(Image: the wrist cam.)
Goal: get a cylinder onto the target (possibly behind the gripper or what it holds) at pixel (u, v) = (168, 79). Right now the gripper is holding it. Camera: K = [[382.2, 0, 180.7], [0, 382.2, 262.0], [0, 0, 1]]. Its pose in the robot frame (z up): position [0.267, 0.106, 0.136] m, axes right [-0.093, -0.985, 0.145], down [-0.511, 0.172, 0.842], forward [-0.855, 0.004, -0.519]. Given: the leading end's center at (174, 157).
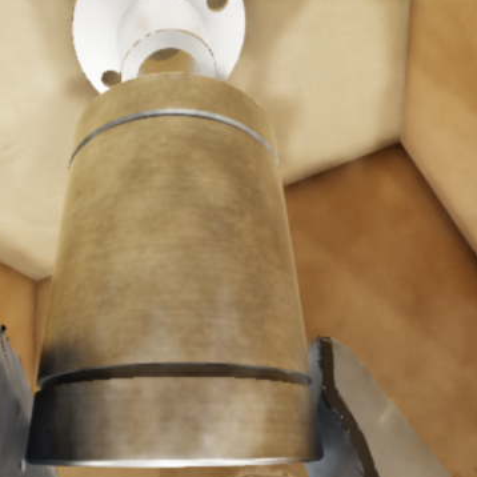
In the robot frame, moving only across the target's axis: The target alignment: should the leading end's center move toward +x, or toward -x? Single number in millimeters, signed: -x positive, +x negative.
-2.8
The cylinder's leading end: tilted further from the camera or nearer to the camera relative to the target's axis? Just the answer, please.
nearer
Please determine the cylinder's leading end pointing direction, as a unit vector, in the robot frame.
[0.09, -0.14, -0.99]
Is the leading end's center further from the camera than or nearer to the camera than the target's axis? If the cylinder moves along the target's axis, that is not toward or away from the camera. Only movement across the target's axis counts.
further
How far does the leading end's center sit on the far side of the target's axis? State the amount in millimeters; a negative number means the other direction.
+2.6
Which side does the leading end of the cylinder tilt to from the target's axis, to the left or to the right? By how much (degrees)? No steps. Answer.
right, 9 degrees
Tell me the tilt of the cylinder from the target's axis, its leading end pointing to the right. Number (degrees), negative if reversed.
+9
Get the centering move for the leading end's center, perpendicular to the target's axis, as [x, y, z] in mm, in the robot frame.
[2.8, -2.6, 0.0]
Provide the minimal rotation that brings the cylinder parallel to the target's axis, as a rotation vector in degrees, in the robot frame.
[8, 5, 0]
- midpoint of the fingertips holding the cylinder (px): (169, 346)
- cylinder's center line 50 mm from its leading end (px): (175, 349)
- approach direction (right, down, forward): [-0.14, -0.84, 0.52]
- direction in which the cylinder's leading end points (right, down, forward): [-0.01, -0.90, 0.43]
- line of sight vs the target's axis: 33 degrees
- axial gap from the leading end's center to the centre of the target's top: 29.0 mm
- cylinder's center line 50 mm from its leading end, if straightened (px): (209, 339)
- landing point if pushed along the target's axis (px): (161, 89)
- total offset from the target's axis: 3.8 mm
